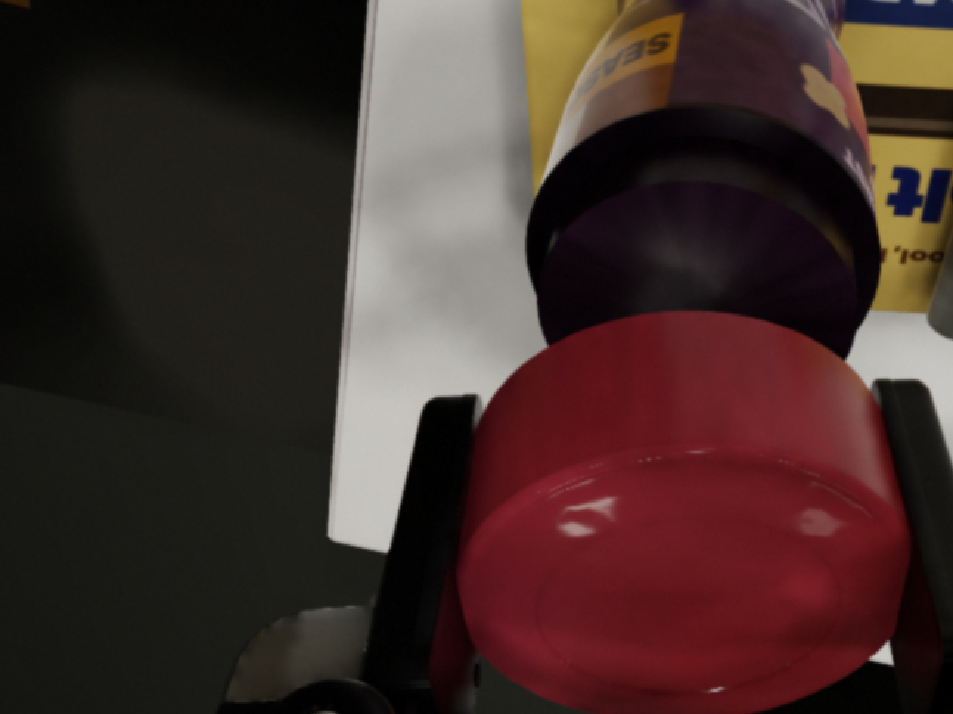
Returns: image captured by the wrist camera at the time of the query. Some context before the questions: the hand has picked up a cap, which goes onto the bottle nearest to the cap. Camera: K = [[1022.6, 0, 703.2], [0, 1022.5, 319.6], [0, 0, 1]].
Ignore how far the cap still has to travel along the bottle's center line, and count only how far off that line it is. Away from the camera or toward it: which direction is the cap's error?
Away from the camera.
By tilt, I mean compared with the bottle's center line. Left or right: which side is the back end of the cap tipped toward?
Right
